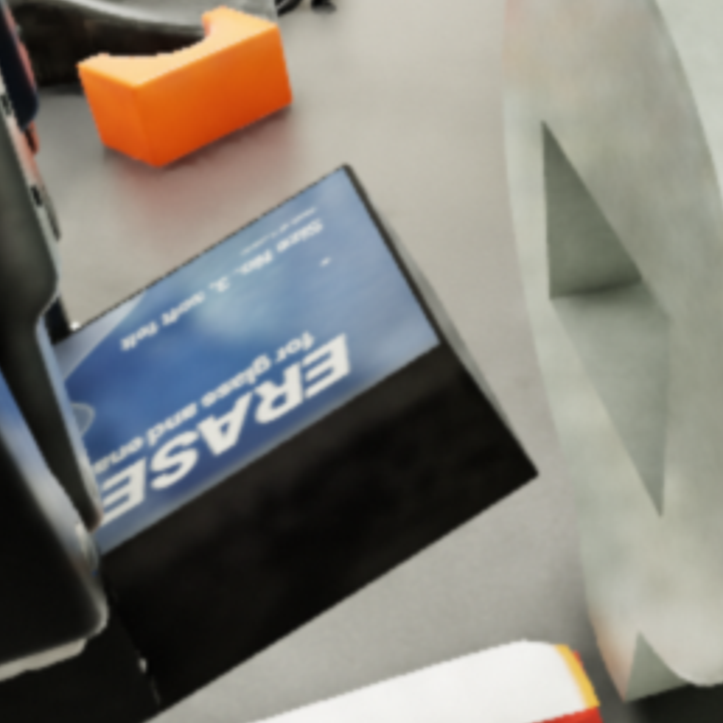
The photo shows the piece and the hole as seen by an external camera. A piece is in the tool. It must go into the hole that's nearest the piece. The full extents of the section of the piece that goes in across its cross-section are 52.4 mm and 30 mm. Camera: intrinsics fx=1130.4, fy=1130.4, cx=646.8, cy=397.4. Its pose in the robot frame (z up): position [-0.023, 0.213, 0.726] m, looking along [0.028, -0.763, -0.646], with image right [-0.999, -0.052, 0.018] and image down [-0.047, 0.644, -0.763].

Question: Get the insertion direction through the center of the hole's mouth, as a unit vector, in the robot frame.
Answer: [-0.92, -0.39, 0.00]

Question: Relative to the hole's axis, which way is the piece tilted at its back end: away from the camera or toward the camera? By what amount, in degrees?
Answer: 9° away

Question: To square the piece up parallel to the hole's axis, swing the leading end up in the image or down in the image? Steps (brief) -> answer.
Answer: Leading end at [440, 310]
50 mm back along its center line: [147, 491]
If it were straight, that would be at [80, 378]
The difference has a component of 125.4 px down in the image
At about 7.07 px/mm, that's 125.4 / 7.07 = 17.7 mm
Its back end leans asin(17.7 / 50) = 21° that way, so its leading end points up in the image
=> down

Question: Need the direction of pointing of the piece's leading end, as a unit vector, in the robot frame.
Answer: [-0.82, -0.44, 0.37]

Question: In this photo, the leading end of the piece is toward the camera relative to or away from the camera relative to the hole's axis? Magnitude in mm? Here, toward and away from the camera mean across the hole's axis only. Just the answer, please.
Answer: 5.5 mm away

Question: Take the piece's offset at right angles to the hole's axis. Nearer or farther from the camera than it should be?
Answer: farther

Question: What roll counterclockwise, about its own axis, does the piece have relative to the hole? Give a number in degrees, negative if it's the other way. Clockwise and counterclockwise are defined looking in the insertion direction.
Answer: -1

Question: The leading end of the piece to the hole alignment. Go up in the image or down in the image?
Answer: down

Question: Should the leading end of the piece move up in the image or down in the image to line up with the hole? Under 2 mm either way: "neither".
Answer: down
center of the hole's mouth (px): [598, 307]
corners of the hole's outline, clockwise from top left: [540, 114], [670, 320], [663, 523], [549, 299]
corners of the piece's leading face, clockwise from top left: [345, 157], [433, 288], [543, 478], [449, 342]
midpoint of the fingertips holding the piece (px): [71, 594]
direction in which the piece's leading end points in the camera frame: [0.84, -0.53, 0.07]
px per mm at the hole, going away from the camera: 1.6
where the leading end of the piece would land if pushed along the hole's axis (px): [584, 283]
